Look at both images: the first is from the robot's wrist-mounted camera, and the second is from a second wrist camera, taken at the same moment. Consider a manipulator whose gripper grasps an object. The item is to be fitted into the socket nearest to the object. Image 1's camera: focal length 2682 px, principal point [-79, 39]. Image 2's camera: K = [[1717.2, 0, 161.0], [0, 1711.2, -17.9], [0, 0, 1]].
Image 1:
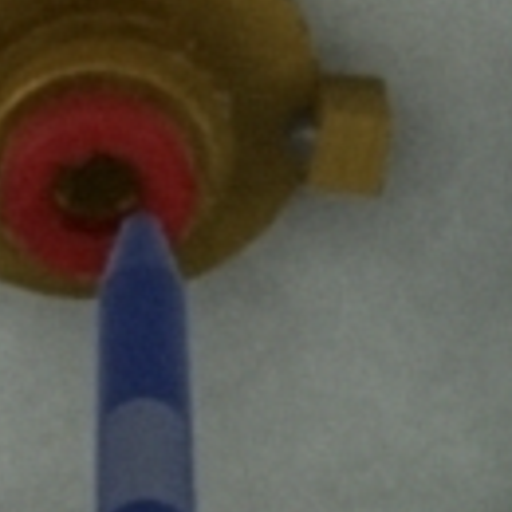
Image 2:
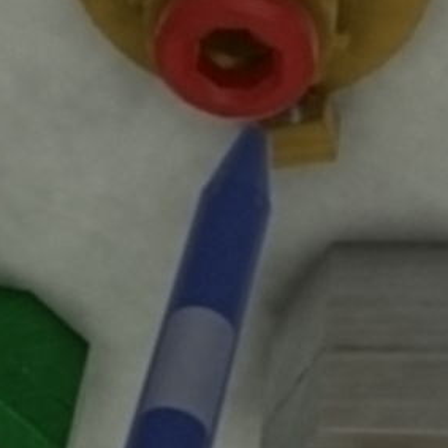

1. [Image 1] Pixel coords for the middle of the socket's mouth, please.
[97, 201]
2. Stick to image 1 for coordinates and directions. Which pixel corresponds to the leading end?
[141, 228]
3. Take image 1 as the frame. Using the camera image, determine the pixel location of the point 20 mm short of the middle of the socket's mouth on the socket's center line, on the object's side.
[101, 318]
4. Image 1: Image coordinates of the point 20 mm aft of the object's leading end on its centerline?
[143, 368]
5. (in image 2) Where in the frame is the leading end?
[254, 135]
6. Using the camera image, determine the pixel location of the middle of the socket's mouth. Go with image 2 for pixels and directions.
[233, 65]
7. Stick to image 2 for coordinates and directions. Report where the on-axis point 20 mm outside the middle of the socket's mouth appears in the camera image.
[212, 190]
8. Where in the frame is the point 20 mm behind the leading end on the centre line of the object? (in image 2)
[217, 270]
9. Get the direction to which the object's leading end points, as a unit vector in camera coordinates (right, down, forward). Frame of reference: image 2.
[0.22, -0.60, 0.77]
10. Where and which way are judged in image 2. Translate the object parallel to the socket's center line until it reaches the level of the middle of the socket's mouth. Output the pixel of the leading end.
[261, 86]
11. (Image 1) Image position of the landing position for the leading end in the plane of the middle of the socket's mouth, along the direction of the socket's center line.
[138, 182]
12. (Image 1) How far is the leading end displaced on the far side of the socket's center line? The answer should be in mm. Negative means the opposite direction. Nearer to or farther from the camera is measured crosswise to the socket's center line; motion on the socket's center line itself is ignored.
-1.8
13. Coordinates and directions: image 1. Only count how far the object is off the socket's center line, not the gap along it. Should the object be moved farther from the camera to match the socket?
Yes
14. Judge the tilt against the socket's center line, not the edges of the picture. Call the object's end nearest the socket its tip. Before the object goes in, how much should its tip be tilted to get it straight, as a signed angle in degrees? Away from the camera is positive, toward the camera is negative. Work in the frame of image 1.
+5°
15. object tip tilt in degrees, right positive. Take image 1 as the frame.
2
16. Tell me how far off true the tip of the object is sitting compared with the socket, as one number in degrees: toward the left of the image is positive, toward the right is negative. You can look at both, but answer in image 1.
-2°
